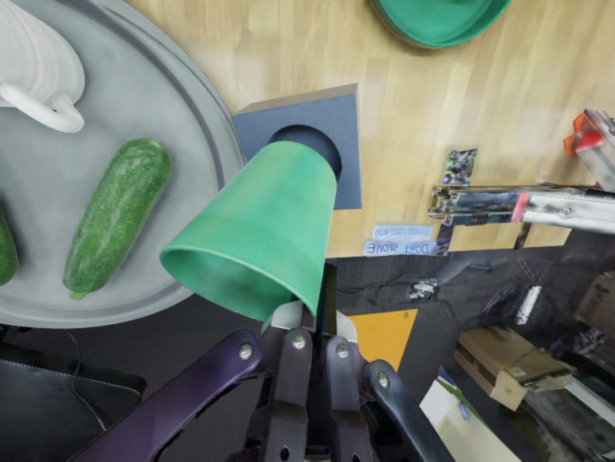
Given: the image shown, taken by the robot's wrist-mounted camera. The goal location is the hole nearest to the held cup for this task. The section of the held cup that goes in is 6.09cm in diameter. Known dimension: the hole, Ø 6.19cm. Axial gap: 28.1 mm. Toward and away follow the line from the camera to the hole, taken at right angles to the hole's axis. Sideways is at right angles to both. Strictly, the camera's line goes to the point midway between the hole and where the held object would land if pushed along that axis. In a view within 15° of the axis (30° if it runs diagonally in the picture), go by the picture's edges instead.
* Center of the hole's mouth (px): (301, 166)
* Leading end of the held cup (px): (295, 179)
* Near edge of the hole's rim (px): (320, 130)
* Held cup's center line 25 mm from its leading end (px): (282, 205)
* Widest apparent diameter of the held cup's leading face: 86 px
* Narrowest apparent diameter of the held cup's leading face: 63 px
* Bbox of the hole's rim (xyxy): [263, 124, 341, 200]
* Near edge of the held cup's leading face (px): (311, 146)
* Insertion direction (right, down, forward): [0.20, -0.65, 0.74]
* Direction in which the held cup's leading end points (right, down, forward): [0.28, -0.76, 0.58]
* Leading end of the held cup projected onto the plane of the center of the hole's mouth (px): (304, 161)
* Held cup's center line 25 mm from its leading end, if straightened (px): (285, 199)
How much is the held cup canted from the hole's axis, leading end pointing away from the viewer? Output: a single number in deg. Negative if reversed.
-12.2
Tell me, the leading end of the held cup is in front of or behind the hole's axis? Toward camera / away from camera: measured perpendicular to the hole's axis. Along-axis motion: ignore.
In front
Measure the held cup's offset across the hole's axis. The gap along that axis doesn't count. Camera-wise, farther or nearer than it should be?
Nearer
